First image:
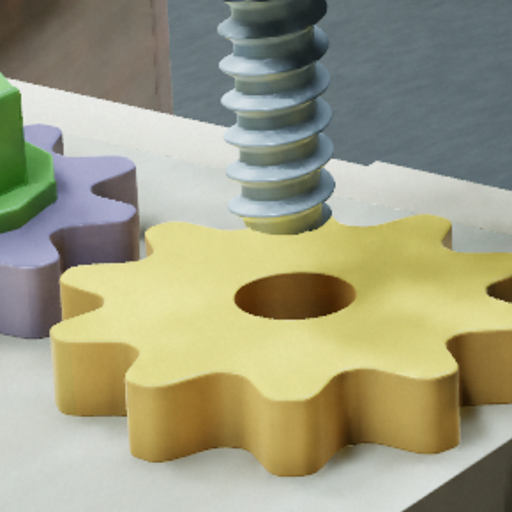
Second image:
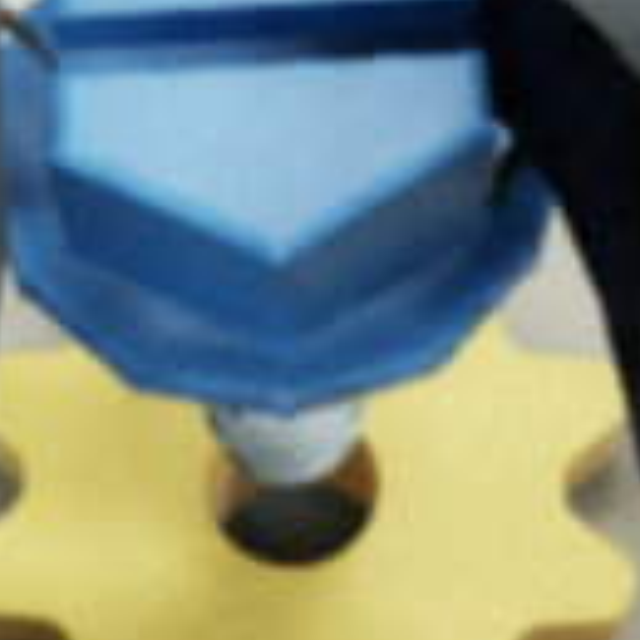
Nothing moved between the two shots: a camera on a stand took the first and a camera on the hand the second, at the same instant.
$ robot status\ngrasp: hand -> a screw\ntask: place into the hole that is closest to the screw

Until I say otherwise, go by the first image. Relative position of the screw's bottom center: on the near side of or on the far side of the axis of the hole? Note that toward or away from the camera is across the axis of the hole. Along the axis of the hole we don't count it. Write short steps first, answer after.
The first image: bottom at (282,218), hole at (295,295)
The second image: bottom at (290,420), hole at (292,483)
Let g be the gap along the axis, d the offset away from the first image's camera, and s the offset to the right in the first image
s ≈ -1.0 mm
In the first image it looks 8.3 mm out along the axis: 0.92 g + 0.39 d = 8.3
In the second image it looks 4.7 mm out along the axis: 0.32 g - 0.77 d - 0.55 s = 4.7
Solving: g = 9.6 mm, d = -1.4 mm
So: near side
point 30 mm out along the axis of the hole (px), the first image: (283,34)
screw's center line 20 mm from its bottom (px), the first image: (273,43)
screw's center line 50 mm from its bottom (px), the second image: (276,107)
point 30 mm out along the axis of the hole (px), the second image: (287,340)
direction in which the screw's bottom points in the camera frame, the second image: [0.04, 0.40, 0.92]
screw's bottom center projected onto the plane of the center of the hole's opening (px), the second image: (291,462)
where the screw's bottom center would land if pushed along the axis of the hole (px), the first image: (285,300)
